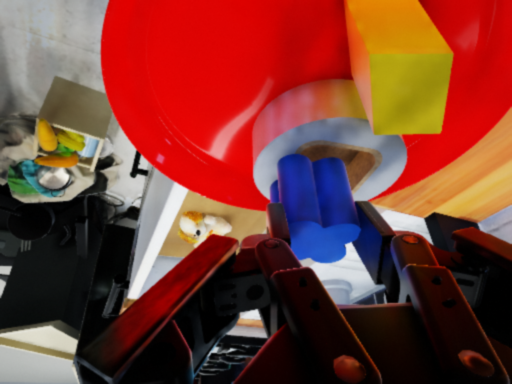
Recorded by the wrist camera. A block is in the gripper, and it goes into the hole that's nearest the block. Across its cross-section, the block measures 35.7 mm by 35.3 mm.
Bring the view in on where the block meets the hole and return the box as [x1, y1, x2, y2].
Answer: [200, 70, 440, 310]
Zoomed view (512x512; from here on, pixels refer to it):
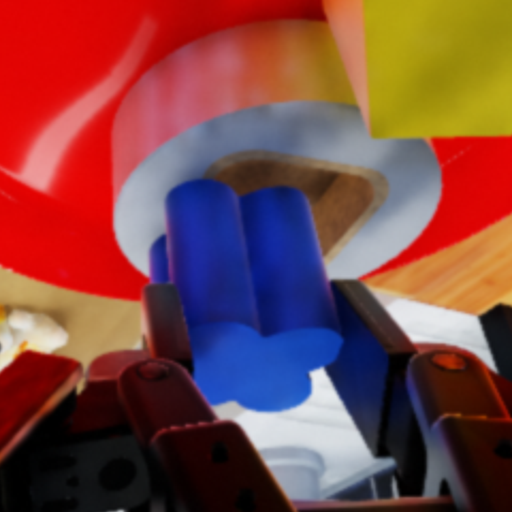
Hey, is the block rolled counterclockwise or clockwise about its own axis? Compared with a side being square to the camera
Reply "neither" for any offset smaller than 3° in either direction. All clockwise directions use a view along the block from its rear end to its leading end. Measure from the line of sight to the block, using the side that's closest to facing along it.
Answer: clockwise
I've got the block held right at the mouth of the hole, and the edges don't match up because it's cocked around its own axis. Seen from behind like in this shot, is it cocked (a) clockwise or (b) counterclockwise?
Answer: b
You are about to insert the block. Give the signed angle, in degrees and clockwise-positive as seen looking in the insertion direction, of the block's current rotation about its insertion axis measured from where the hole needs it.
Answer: -6.1°
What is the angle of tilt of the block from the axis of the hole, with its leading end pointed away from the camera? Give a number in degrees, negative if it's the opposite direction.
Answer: 4.5
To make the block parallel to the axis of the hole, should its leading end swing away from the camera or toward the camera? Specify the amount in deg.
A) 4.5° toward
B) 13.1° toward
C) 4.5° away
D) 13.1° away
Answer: A
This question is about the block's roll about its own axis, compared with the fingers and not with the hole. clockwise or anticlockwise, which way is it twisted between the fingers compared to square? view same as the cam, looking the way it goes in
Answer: clockwise
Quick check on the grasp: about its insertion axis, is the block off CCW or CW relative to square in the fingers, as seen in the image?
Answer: CW
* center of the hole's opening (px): (273, 220)
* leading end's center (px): (226, 232)
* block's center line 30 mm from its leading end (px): (241, 334)
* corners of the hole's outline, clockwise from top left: (229, 152), (390, 181), (309, 274), (169, 254)
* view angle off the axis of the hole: 53.8°
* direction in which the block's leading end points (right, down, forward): [-0.03, -0.78, 0.63]
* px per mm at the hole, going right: 4.2
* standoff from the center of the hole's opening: 1.8 mm
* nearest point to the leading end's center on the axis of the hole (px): (274, 226)
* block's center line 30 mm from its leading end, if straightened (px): (239, 340)
